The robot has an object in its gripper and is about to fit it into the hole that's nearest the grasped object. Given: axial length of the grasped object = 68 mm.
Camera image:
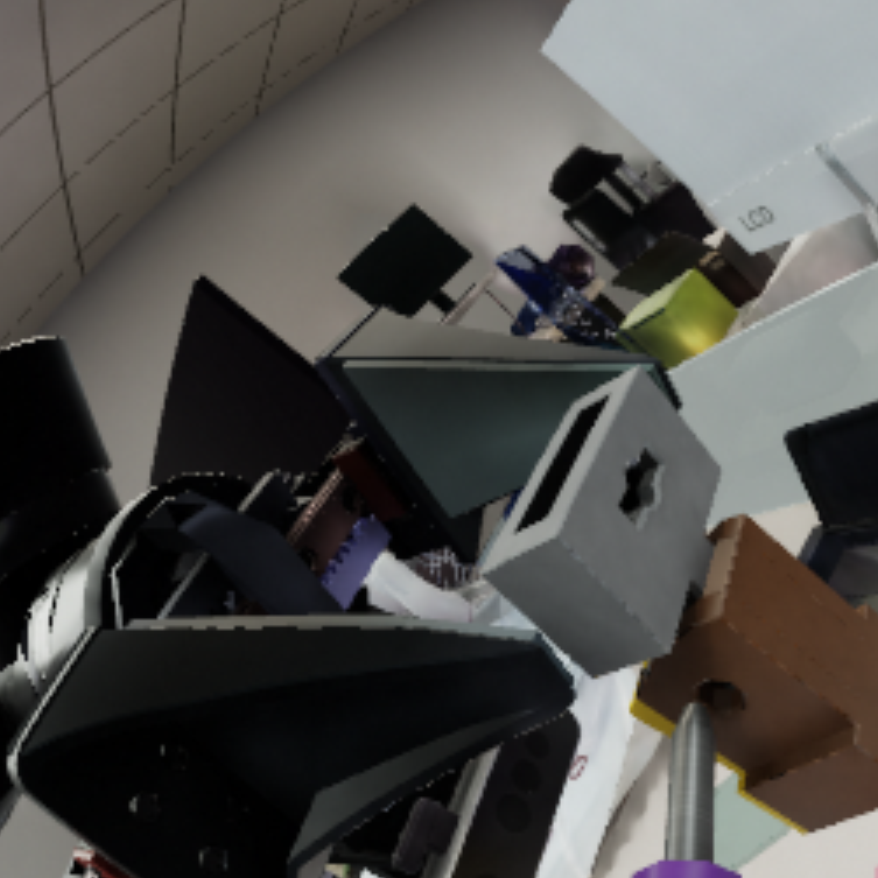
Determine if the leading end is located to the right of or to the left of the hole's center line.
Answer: left
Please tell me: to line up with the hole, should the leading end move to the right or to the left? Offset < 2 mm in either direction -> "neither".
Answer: right
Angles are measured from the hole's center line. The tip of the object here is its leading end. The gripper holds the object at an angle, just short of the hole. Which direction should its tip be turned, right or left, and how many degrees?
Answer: Right, 8 degrees
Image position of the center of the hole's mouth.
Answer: [719, 697]
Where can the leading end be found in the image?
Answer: [695, 707]
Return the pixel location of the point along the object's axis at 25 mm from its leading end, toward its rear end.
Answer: [689, 849]
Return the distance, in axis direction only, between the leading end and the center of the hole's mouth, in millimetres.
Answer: 2.6 mm
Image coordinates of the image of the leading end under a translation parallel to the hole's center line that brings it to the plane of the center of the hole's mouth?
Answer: [698, 694]
